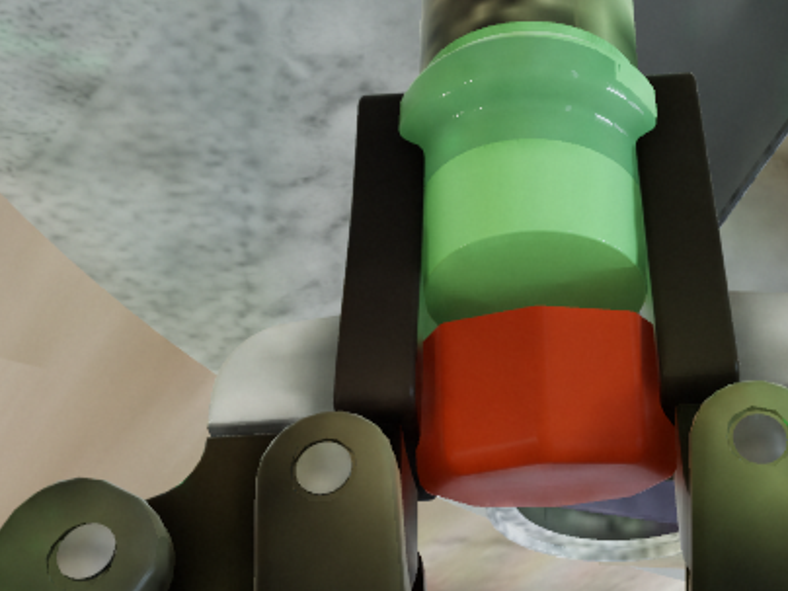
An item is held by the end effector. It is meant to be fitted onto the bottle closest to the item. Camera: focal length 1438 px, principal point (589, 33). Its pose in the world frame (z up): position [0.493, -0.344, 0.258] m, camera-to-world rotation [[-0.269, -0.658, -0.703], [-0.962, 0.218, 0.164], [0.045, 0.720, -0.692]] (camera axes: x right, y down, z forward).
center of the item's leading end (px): (541, 343)
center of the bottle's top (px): (535, 296)
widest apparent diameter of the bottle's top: 226 px
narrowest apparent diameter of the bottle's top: 127 px
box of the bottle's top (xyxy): [422, 229, 648, 356]
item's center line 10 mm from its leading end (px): (547, 448)
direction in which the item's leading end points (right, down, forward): [-0.07, -0.88, 0.47]
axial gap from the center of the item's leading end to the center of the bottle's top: 3.7 mm
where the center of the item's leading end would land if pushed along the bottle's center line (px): (540, 310)
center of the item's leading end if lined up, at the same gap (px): (536, 329)

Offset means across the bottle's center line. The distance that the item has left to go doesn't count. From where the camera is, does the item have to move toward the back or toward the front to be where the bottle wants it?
front

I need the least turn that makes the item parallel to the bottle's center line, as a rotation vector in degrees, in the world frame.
[3, 16, 0]

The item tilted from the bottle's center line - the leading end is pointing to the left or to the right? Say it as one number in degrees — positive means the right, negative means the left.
-1.6

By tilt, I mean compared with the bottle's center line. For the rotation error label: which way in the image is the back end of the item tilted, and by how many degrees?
Right, 1.6°

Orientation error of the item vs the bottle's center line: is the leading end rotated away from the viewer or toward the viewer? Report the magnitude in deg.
toward, 15.7 degrees

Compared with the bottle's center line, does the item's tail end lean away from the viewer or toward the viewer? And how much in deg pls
away, 15.7 degrees

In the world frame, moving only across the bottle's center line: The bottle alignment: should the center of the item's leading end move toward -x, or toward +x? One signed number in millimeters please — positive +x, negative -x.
2.4

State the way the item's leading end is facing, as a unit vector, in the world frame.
[0.27, -0.05, -0.96]

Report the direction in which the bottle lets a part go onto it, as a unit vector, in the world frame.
[0.00, 0.00, -1.00]
